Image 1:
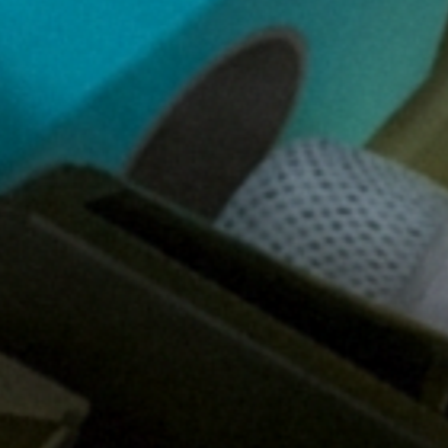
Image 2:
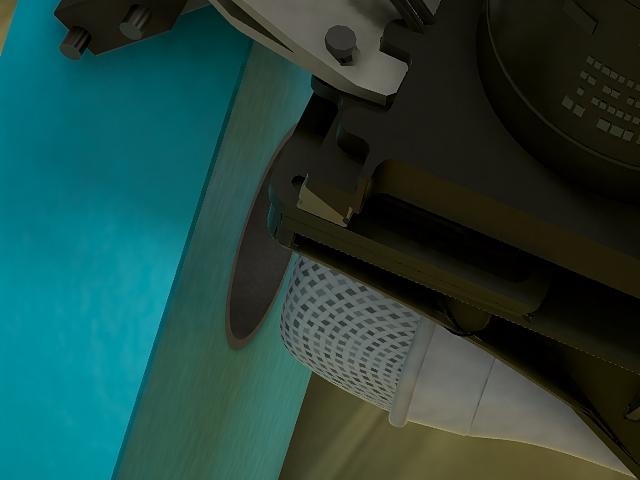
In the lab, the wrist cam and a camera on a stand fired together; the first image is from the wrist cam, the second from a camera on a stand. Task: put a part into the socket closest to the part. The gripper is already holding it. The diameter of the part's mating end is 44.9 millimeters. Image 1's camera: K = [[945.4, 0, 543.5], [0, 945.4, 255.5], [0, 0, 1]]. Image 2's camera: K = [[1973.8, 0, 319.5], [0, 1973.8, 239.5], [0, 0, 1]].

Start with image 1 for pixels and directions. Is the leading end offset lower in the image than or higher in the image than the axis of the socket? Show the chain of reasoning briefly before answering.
Leading end at (234, 215), socket at (208, 160)
Gap along the axis ≈ 8.5 mm
Pushed straight in, it lands at (193, 186)
Its miss has a component of 30.0 px toward the bottom of the picture
Scale that way ≈ 6.09 px/mm
Offset = 30.0 / 6.09 = 4.9 mm
So: Lower
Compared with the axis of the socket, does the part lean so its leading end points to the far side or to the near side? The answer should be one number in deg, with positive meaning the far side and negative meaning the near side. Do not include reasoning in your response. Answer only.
-5
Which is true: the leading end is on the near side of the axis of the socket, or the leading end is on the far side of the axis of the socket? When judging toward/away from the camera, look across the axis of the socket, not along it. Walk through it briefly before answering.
Image 1: leading end at (234, 215), socket at (208, 160)
Image 2: leading end at (299, 263), socket at (272, 235)
Let g be the gap along the axis, d the offset away from image 1's camera, and s the offset downward in image 1
s ≈ 4.9 mm
In image 1 it looks 8.6 mm out along the axis: 0.94 g + 0.34 d - 0.01 s = 8.6
In image 2 it looks 3.9 mm across the axis (down is positive): 0.91 d + 0.42 s = 3.9
Solving: g = 8.5 mm, d = 2.0 mm
So: Far side
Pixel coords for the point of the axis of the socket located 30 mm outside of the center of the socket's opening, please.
(356, 264)
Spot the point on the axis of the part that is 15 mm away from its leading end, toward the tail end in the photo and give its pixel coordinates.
(312, 264)
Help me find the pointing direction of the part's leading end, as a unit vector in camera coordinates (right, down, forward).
[-0.84, -0.54, -0.08]
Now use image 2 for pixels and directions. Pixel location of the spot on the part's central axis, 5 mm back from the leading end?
(320, 271)
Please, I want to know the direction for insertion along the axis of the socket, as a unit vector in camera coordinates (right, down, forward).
[-0.93, -0.29, 0.21]
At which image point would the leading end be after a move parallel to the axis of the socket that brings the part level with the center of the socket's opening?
(262, 251)
